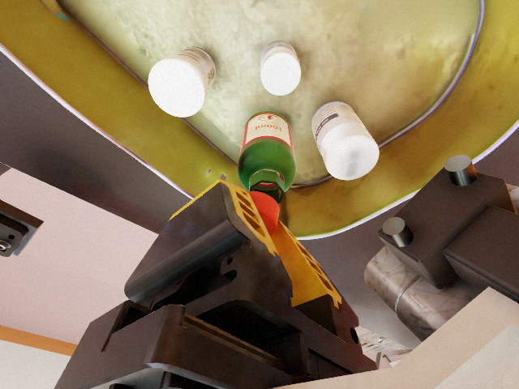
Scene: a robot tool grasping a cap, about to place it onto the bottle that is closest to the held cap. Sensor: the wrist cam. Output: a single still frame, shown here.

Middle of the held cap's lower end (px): [257, 206]
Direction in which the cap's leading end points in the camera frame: [0.19, -0.71, 0.68]
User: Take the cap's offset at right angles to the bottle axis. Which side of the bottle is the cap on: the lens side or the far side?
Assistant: the far side
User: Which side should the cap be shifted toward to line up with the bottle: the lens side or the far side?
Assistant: the lens side
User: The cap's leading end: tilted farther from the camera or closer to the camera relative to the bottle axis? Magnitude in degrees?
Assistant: 7.8° closer
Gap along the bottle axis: 4.8 mm
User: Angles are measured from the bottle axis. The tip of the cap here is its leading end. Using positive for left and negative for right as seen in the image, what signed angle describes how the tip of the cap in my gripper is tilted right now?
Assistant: -9.0°
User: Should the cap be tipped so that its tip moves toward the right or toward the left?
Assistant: Its tip should move toward the left.
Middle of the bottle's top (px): [265, 194]
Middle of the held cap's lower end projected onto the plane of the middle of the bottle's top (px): [257, 201]
